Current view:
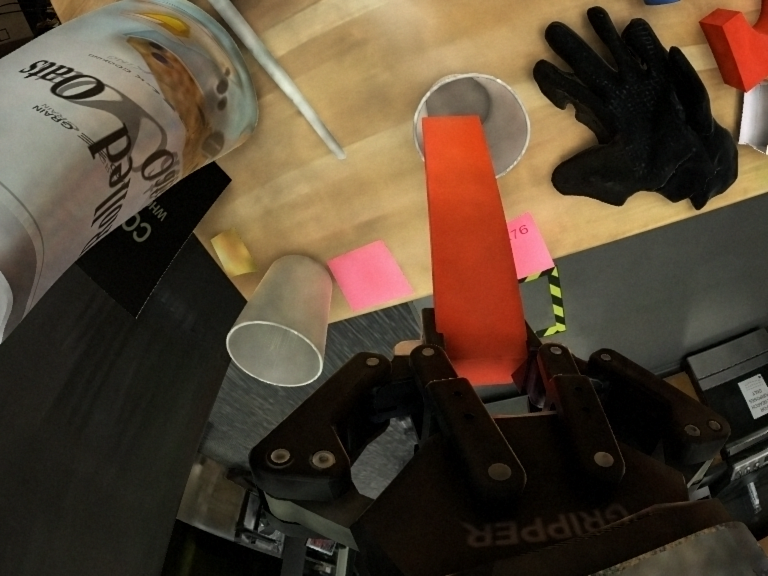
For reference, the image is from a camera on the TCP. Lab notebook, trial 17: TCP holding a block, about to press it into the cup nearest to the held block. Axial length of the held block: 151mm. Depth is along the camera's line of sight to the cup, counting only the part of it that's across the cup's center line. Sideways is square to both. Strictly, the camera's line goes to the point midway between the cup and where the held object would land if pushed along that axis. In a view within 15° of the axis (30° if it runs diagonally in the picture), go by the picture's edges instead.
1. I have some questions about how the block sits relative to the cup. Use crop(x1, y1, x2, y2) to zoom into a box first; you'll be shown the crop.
crop(200, 60, 540, 400)
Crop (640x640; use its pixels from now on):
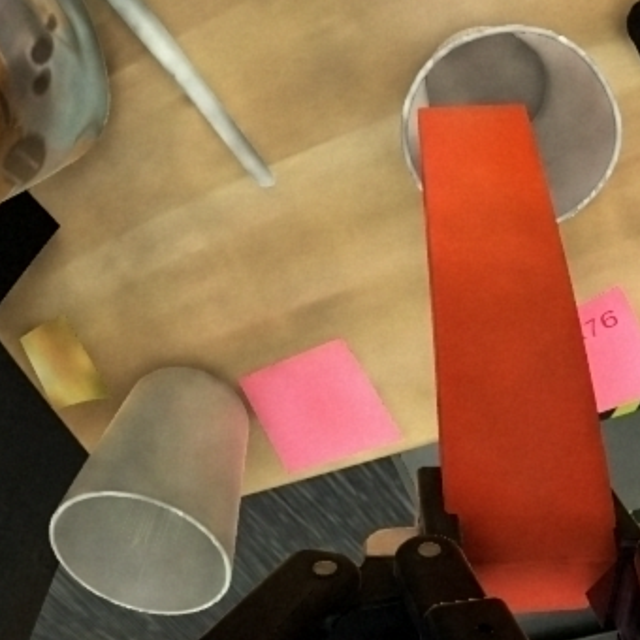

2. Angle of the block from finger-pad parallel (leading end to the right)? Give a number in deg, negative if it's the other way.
0

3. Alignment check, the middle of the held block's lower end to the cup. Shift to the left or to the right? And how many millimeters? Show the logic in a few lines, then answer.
Leading end at [471, 148], cup at [514, 135]
Gap along the axis ≈ 8.3 mm
Pushed straight in, it lands at [469, 141]
Its miss has a component of 43.8 px to the left
Scale that way ≈ 2.81 px/mm
Offset = 43.8 / 2.81 = 15.6 mm
Answer: Right, 15.6 mm

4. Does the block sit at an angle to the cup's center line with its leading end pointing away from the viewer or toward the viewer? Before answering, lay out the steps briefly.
If it were straight, the block would be seen about 18° from end-on
It's seen about 38° from end-on
Its rear end leans 38 - 18 = 20° away from the viewer, so its leading end points toward the viewer
Answer: Toward

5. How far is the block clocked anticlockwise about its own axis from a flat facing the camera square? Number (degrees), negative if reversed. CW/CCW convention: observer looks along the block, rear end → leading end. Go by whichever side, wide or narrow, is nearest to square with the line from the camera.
-8

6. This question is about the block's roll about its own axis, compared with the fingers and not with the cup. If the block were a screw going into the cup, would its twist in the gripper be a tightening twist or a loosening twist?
It would be a loosening twist of 6 degrees.
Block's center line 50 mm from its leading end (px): [488, 251]
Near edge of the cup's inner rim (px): [472, 38]
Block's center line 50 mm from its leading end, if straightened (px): [487, 201]
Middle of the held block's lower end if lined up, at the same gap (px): [517, 142]
